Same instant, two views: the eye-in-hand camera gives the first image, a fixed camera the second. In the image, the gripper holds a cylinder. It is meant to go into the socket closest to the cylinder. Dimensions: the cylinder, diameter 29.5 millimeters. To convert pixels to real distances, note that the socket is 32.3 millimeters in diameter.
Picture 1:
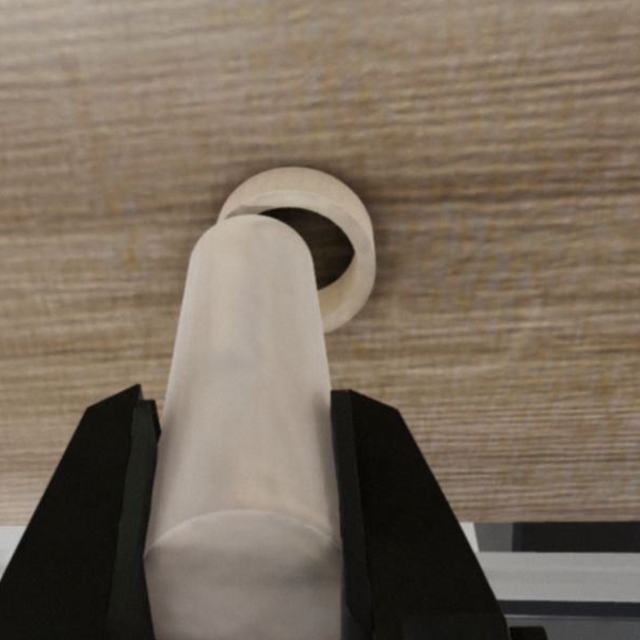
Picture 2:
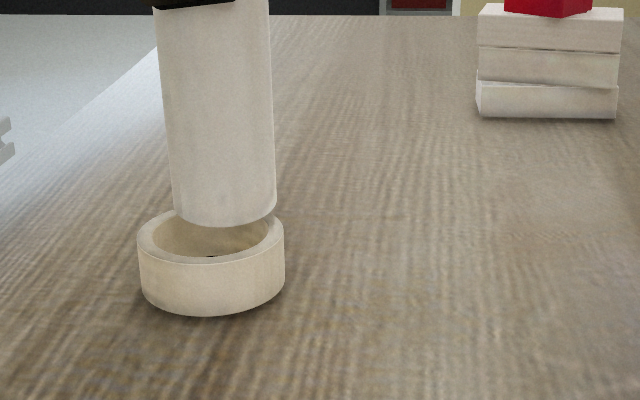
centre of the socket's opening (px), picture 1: x=290, y=268
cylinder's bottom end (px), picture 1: x=251, y=270
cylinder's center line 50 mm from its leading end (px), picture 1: x=249, y=399
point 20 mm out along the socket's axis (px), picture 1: x=285, y=311
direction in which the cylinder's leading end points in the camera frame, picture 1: [0.03, -0.42, 0.91]
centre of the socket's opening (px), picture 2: x=210, y=231
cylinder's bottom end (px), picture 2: x=225, y=202
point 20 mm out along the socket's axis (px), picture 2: x=205, y=164
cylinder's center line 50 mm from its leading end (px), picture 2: x=213, y=34
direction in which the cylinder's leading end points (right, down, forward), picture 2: [0.01, 0.88, 0.47]
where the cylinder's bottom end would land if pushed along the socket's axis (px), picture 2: x=226, y=218
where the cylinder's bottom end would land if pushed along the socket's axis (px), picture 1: x=253, y=260
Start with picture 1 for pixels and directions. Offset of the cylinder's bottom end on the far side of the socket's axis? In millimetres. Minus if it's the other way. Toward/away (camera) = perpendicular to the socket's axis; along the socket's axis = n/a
0
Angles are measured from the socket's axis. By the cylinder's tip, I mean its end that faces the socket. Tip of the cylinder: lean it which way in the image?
Right
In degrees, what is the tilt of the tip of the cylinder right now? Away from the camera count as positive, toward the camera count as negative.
+2°
